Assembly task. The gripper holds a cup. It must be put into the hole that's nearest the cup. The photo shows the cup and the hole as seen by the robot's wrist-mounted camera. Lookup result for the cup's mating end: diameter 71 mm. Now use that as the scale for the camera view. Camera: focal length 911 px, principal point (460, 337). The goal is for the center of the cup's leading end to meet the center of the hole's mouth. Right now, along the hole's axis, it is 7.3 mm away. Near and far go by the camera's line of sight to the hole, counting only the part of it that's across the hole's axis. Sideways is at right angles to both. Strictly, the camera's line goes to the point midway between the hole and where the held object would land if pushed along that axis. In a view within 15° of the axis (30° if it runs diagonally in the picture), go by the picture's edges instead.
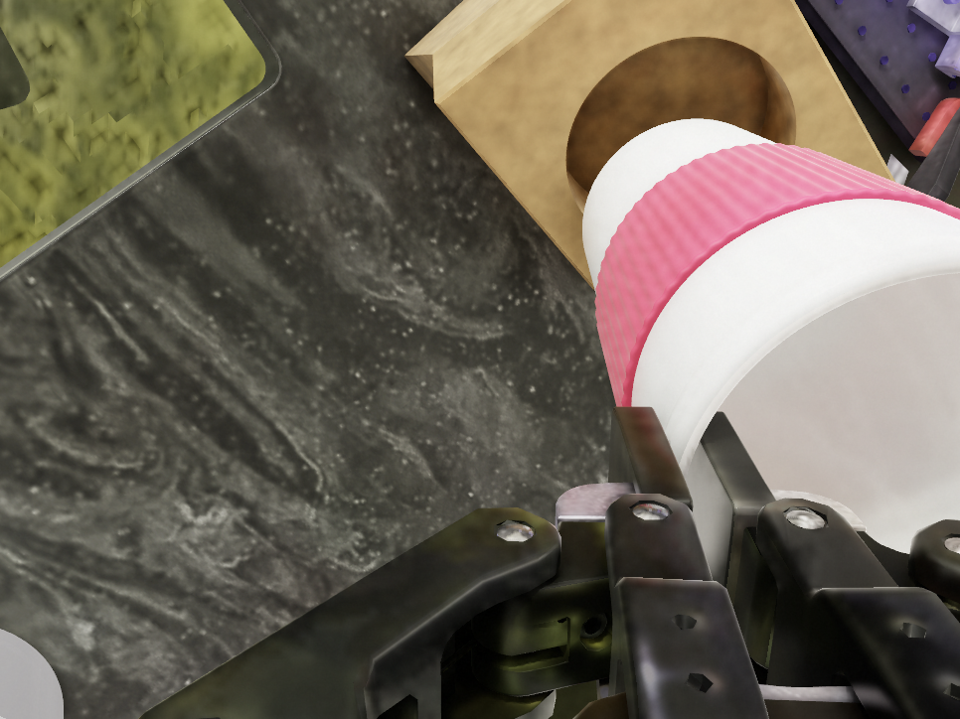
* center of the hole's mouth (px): (680, 151)
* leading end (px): (683, 221)
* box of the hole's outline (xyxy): [566, 37, 795, 250]
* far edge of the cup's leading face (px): (727, 300)
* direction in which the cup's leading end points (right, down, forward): [-0.03, -0.41, 0.91]
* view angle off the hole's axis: 28°
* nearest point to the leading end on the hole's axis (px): (685, 161)
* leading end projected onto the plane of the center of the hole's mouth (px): (678, 210)
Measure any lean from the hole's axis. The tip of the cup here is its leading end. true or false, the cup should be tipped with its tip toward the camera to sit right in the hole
true
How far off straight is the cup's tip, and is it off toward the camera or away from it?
10°, away from the camera
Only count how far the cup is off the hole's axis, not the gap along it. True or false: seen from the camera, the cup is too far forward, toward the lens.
False
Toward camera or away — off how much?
19.5 mm away from the camera.
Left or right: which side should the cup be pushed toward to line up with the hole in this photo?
right
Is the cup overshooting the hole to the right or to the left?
left
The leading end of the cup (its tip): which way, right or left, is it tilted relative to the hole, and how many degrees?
Left, 6°
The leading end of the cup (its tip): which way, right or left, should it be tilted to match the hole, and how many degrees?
Right, 6°
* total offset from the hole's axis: 21.4 mm
